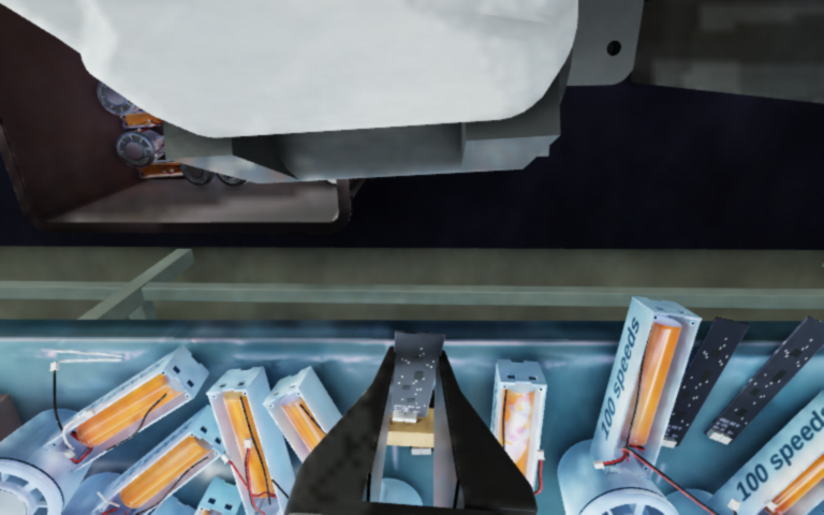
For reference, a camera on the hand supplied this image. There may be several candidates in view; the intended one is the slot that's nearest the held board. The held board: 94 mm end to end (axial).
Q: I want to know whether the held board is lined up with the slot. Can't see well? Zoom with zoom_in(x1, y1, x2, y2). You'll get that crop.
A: zoom_in(360, 350, 480, 470)
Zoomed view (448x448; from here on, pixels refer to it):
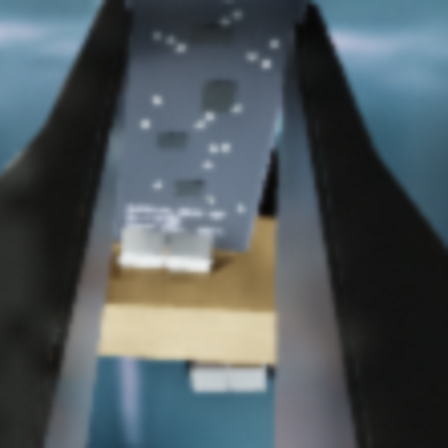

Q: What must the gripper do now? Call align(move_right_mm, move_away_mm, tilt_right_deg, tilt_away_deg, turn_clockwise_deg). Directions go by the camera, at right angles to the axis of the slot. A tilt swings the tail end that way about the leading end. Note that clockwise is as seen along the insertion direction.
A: align(-1.5, 3.5, -4, 1, 0)
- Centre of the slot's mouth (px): (170, 264)
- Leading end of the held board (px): (179, 255)
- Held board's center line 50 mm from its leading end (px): (200, 121)
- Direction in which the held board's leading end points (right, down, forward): [-0.06, 0.61, 0.79]
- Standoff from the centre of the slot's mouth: 13.0 mm
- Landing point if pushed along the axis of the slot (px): (182, 285)
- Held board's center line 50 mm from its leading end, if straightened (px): (168, 114)
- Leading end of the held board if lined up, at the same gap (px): (167, 233)
